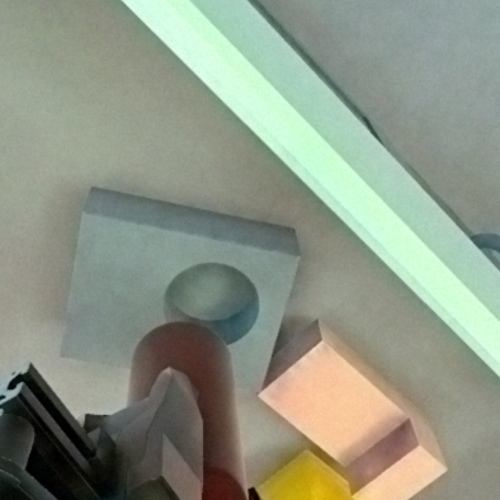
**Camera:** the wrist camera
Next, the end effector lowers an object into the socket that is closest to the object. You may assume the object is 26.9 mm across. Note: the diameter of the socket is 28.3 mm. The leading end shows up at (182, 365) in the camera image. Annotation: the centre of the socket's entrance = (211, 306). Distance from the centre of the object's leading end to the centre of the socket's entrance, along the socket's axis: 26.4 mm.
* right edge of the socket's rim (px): (259, 307)
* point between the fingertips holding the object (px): (180, 462)
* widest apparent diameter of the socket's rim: 97 px
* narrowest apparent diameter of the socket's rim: 85 px
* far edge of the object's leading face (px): (181, 409)
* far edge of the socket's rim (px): (209, 347)
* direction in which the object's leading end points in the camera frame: [-0.07, -0.40, 0.92]
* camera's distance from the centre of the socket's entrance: 24.3 cm
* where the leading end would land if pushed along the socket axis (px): (184, 317)
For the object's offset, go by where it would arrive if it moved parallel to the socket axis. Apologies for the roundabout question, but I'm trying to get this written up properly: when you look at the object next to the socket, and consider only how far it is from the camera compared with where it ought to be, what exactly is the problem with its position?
It's too far from the camera
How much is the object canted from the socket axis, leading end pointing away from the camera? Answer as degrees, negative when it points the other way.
4
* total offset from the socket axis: 8.7 mm
